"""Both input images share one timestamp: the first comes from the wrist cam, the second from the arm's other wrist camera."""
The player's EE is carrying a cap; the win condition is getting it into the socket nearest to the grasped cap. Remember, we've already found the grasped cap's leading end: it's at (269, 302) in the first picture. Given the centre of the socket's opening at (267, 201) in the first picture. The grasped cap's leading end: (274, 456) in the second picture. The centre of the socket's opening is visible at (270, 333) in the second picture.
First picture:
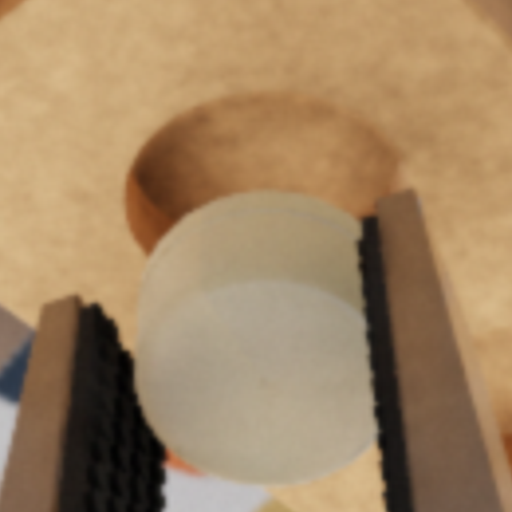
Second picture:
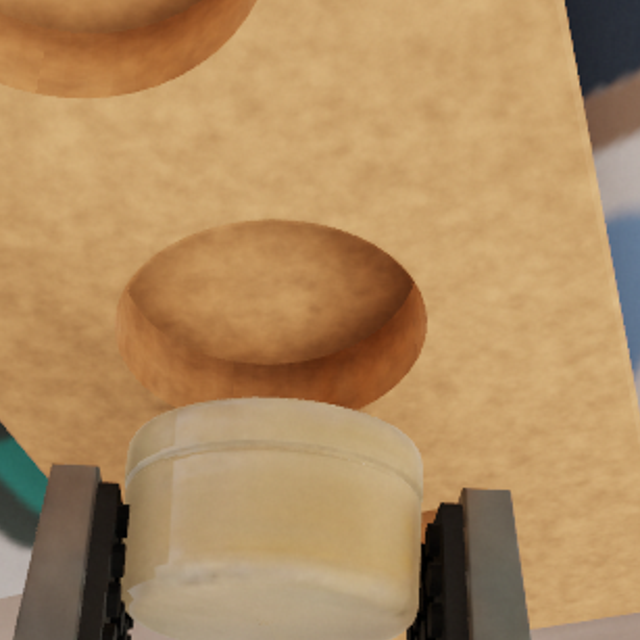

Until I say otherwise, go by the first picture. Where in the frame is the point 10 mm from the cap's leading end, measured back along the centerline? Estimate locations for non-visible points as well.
(268, 350)
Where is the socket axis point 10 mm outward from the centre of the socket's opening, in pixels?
(269, 259)
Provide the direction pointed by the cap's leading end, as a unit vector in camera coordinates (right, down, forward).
[0.00, -0.49, 0.87]
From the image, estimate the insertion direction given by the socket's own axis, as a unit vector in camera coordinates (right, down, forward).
[-0.04, -0.68, 0.73]
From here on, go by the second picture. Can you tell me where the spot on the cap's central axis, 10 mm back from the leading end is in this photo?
(270, 550)
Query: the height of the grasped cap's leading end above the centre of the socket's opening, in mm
16.9 mm
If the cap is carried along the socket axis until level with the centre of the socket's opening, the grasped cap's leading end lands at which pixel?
(272, 333)
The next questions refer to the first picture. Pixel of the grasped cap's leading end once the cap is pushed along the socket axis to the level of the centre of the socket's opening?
(265, 202)
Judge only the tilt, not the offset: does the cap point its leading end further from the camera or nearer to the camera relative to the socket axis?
further
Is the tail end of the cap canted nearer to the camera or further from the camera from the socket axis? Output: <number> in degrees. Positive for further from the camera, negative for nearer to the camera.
-14.0
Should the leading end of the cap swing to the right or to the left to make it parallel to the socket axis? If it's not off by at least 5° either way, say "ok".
ok
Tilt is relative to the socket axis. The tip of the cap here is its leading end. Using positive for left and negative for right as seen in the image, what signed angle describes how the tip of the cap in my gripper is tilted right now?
-1.8°
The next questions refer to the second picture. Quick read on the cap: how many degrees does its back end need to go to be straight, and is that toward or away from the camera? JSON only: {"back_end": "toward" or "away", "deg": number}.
{"back_end": "toward", "deg": 13.7}
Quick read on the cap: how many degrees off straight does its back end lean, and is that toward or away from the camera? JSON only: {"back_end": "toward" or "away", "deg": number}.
{"back_end": "away", "deg": 13.7}
